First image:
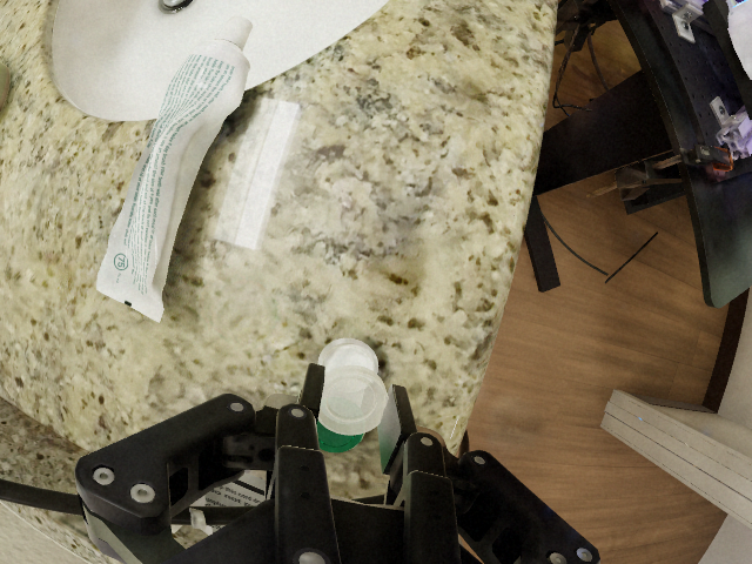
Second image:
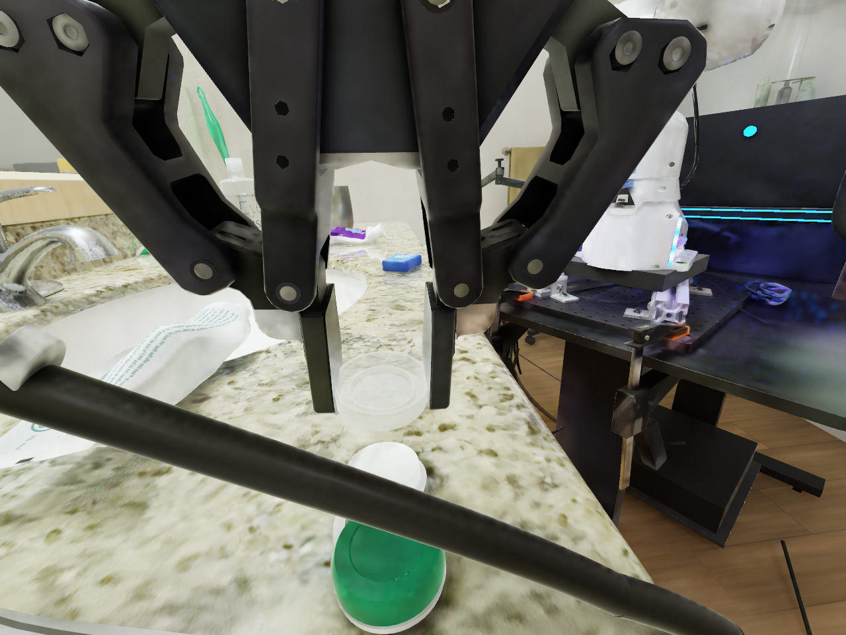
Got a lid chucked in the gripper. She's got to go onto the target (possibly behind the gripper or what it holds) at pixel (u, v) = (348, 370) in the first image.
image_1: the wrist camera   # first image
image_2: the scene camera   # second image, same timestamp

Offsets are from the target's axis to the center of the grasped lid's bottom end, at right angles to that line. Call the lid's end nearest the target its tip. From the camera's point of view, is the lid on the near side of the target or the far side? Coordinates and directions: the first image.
The far side.
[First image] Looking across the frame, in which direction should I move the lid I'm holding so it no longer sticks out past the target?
To the left.
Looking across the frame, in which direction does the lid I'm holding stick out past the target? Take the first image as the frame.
To the right.
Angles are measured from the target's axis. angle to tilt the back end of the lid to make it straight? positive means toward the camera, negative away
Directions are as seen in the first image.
+10°
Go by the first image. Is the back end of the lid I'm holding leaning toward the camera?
No.
